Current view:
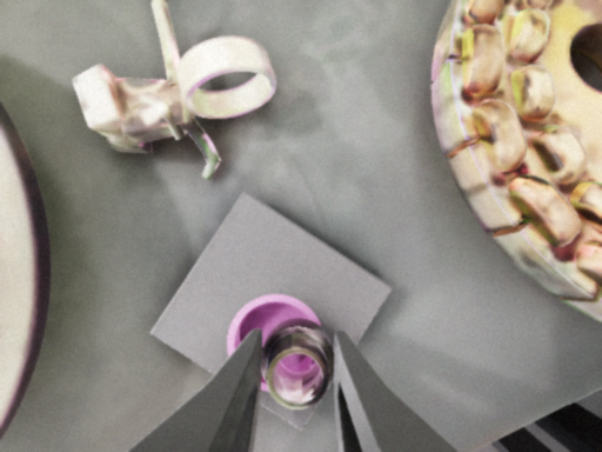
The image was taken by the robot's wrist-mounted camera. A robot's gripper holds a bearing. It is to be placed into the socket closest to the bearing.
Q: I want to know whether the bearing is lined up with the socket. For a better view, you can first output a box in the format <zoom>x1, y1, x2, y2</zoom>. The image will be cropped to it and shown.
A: <zoom>220, 240, 430, 450</zoom>
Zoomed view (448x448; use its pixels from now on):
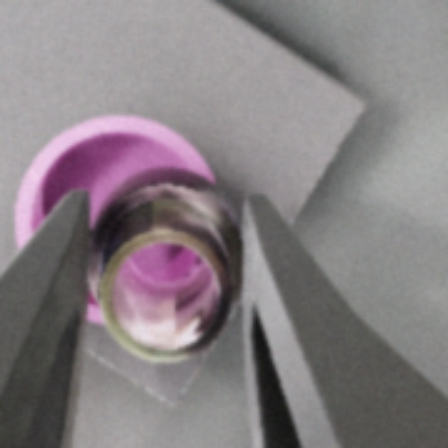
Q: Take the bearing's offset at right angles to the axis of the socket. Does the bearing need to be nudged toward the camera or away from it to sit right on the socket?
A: Toward it
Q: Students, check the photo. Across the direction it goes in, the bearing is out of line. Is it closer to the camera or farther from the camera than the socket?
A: Farther
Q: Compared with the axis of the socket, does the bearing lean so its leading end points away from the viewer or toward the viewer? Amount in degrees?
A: Toward, 1.4 deg
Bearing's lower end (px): (166, 240)
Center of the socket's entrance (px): (118, 220)
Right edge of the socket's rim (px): (206, 223)
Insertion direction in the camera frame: [-0.03, 0.02, 1.00]
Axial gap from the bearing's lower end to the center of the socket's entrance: 4 mm
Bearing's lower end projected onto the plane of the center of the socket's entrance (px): (165, 231)
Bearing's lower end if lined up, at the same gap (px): (117, 228)
